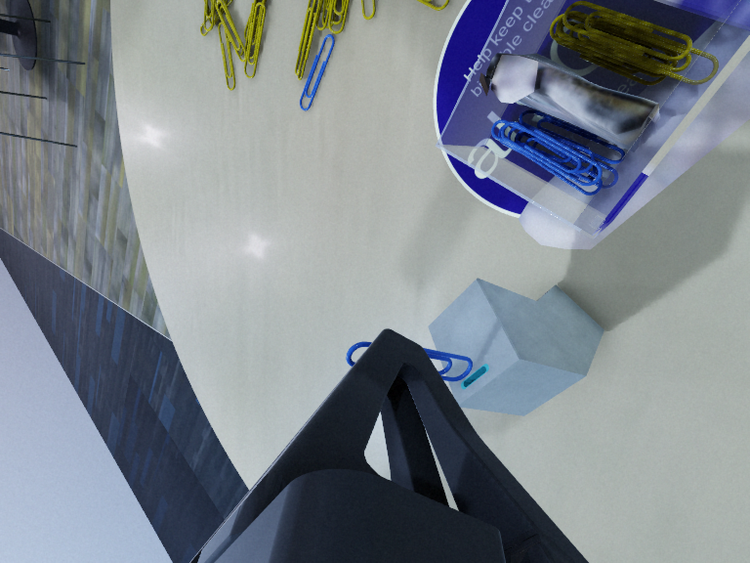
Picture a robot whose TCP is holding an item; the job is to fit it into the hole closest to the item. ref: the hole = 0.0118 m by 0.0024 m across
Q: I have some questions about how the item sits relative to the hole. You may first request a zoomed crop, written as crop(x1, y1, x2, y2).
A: crop(410, 300, 510, 400)
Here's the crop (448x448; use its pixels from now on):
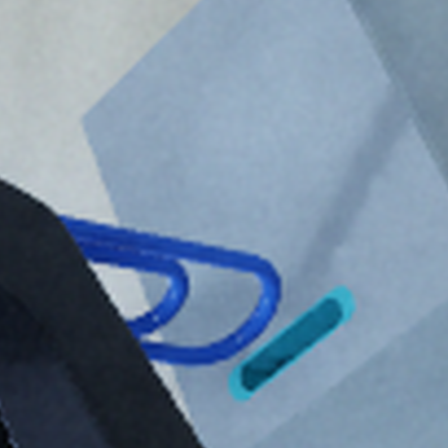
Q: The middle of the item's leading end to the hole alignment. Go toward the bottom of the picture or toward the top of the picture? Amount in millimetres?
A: down, 1.7 mm
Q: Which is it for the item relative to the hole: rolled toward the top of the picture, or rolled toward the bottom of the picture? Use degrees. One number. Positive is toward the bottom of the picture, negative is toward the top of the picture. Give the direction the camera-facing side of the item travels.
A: -17
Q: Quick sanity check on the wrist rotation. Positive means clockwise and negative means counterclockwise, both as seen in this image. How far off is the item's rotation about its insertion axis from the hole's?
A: -17°
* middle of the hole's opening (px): (289, 345)
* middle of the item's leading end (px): (268, 318)
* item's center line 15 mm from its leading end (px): (129, 294)
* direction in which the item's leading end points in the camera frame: [0.82, 0.24, 0.52]
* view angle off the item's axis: 43°
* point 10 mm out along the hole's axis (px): (199, 326)
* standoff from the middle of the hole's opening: 2.0 mm
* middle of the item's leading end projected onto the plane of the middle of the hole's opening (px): (285, 322)
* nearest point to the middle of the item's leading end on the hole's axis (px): (271, 341)
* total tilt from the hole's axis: 2°
